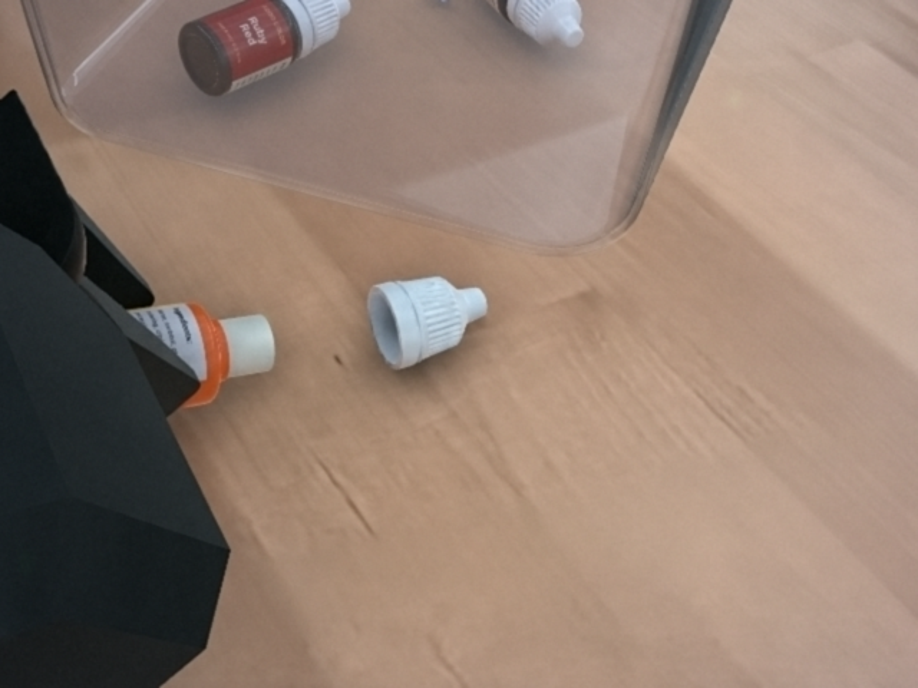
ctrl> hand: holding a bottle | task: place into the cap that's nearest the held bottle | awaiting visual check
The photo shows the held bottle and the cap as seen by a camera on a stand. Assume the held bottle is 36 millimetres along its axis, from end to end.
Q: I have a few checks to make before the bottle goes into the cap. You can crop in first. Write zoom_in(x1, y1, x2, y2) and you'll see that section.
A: zoom_in(160, 180, 480, 500)
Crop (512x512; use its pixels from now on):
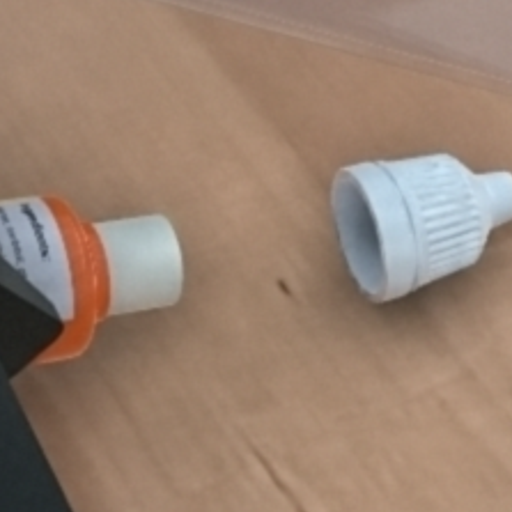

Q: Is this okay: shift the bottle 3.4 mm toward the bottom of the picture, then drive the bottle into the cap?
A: No. Swing the bottle's back end 6° toward the bottom of the picture and 9° away from the viewer, pivoting on its leading end. Then make that move, and slide it straight in.
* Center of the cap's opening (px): (358, 236)
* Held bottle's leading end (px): (164, 259)
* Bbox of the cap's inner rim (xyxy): [335, 179, 382, 292]
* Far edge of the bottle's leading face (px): (148, 263)
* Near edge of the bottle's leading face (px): (180, 255)
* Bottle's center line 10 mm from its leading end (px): (82, 272)
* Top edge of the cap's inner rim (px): (342, 179)
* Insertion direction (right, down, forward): [0.89, -0.26, 0.37]
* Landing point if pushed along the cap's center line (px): (353, 208)
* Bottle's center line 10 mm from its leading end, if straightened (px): (81, 282)
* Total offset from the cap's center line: 3.6 mm
